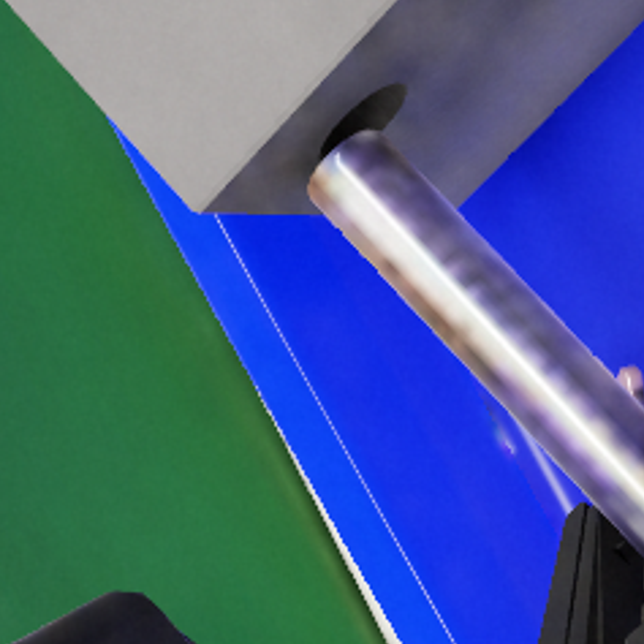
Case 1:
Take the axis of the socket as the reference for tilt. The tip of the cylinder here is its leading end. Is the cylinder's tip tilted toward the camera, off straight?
No.
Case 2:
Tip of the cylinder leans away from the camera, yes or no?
Yes
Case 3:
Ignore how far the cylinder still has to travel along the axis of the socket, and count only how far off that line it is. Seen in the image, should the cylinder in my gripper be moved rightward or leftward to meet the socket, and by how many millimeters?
Rightward, 4.5 mm
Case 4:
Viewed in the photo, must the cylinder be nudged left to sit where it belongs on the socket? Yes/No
No
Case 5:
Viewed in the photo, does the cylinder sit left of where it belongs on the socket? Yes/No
Yes
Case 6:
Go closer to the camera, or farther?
Farther.
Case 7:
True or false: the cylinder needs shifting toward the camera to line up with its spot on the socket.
False
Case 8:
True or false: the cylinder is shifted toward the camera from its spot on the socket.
True
